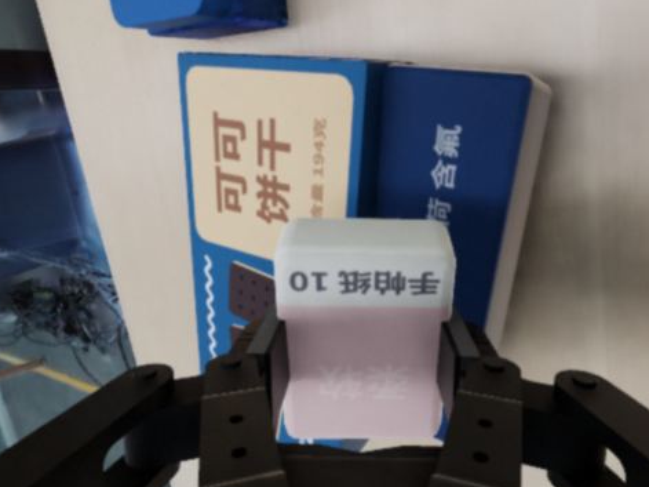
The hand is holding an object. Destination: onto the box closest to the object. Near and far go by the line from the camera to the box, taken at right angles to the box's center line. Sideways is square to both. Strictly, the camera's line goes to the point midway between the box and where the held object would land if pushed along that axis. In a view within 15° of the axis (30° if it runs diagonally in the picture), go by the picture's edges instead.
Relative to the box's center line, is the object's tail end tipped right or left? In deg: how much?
Right, 26°

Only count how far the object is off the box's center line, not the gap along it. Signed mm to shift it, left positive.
-8.4 mm

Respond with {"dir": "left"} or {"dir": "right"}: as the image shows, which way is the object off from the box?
{"dir": "left"}

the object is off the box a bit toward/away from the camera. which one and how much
away, 6.6 mm

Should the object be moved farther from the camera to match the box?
No

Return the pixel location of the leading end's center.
(364, 312)

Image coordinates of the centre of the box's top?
(432, 275)

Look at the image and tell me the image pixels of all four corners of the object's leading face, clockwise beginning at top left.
(285, 215), (448, 218), (430, 392), (295, 389)

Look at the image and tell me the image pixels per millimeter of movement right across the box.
2.5

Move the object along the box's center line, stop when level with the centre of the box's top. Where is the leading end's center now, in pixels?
(408, 270)

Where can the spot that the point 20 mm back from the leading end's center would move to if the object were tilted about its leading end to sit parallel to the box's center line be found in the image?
(335, 339)

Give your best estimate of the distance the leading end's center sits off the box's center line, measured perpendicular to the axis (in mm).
10.7 mm
